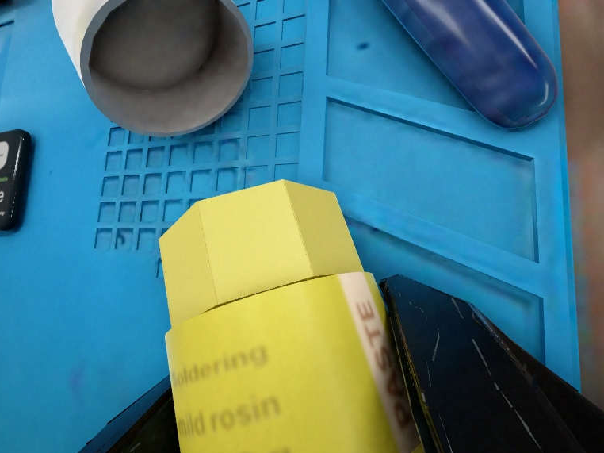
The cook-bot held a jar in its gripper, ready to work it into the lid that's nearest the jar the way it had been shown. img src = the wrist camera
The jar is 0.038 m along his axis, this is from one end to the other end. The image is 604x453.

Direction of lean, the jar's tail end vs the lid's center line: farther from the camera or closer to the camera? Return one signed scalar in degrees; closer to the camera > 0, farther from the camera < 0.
2

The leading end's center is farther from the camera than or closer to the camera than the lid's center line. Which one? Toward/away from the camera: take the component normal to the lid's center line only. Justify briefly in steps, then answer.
Leading end at (254, 228), lid at (179, 73)
Gap along the axis ≈ 37.1 mm
Pushed straight in, it lands at (168, 86)
Its miss has a component of 6.4 px farther from the camera
Scale that way ≈ 4.24 px/mm
Offset = 6.4 / 4.24 = 1.5 mm
=> Farther

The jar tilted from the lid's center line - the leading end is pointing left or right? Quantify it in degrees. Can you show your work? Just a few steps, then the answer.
Leading end at (254, 228)
30 mm back along its center line: (303, 416)
If it were straight, that would be at (351, 391)
The difference has a component of 53.7 px left
At about 7.01 px/mm, that's 53.7 / 7.01 = 7.7 mm
Its tail end leans asin(7.7 / 30) = 15° that way, so its leading end points right
=> Right, 15 degrees

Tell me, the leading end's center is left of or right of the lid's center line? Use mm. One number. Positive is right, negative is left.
-3.2

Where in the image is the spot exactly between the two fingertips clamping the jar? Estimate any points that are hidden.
(298, 322)
